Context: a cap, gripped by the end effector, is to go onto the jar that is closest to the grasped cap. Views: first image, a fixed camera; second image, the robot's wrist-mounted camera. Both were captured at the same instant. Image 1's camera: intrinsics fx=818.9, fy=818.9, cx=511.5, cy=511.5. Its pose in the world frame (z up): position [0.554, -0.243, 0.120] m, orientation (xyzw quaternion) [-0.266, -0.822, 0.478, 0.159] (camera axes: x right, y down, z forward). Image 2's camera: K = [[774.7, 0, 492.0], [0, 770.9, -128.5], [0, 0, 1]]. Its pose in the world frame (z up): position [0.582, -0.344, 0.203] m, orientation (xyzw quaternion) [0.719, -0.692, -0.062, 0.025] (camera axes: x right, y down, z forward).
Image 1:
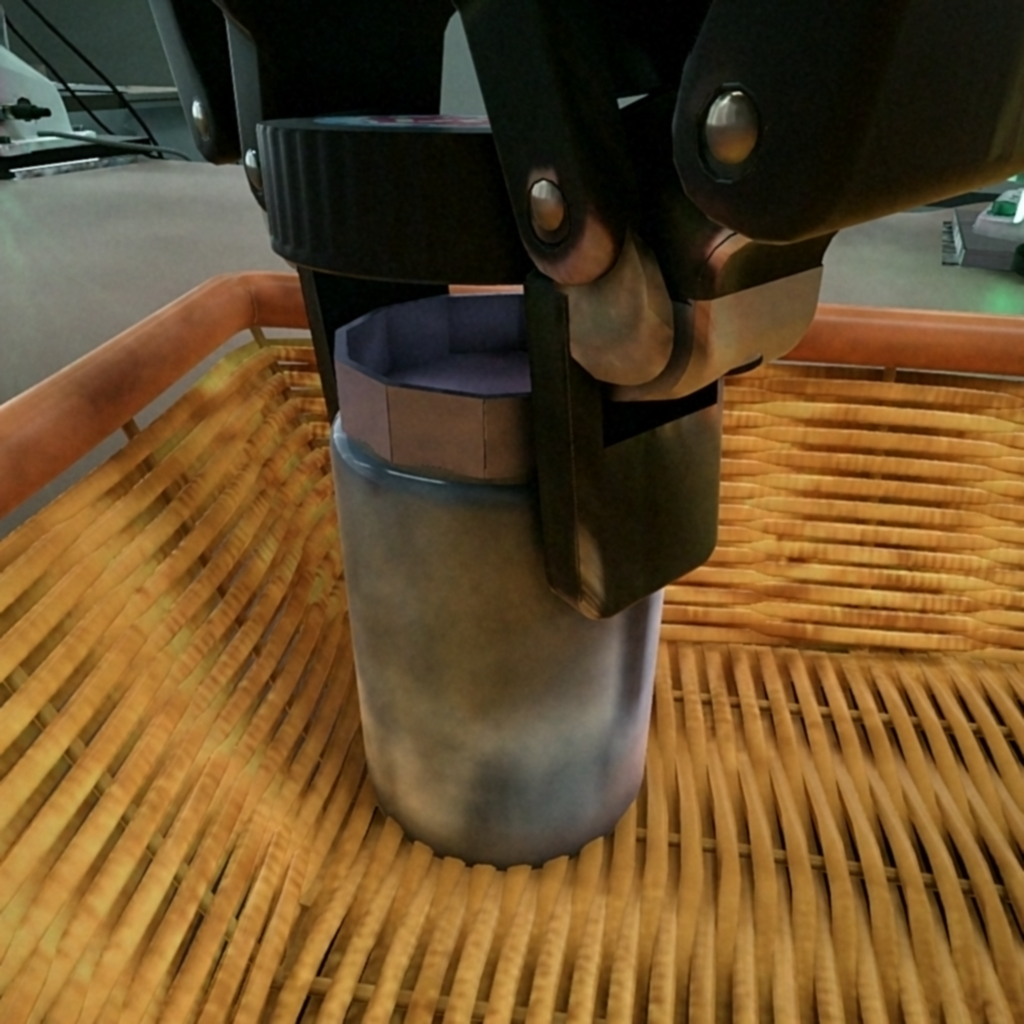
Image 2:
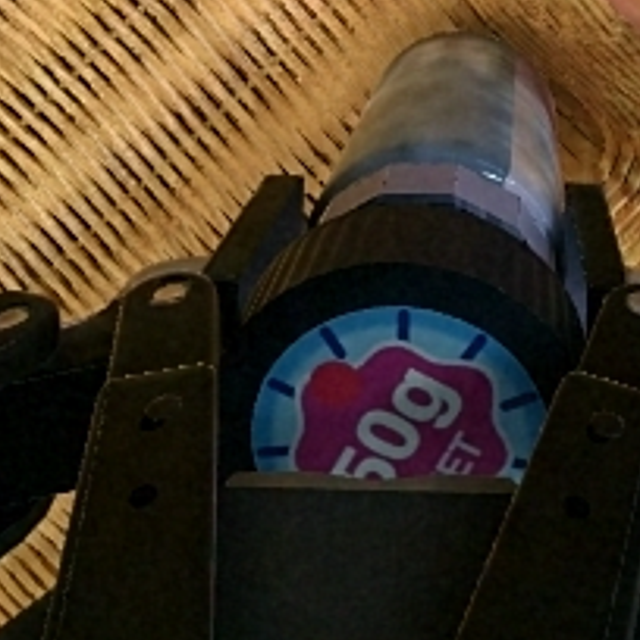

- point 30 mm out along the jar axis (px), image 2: [386, 487]

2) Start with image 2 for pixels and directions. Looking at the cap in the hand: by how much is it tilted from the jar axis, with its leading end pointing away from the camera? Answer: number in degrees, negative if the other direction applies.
-0.8
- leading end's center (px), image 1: [487, 241]
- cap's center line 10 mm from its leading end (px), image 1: [486, 153]
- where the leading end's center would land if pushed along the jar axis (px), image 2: [424, 307]
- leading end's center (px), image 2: [412, 363]

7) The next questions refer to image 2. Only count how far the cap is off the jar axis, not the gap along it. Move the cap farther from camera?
Yes

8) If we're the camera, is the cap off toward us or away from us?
toward us
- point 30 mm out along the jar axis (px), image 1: [505, 78]

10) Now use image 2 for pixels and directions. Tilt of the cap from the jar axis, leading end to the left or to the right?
left

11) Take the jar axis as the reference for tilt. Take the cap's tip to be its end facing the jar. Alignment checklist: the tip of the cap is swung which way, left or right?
left
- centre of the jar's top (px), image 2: [421, 320]
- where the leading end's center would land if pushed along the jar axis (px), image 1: [488, 337]
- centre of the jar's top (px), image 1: [504, 334]

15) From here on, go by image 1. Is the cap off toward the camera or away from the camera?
toward the camera

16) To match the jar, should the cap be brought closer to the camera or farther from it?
Farther

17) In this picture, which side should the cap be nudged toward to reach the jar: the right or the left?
It should be nudged toward the right.

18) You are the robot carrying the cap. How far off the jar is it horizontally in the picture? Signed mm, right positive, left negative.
-2.2 mm
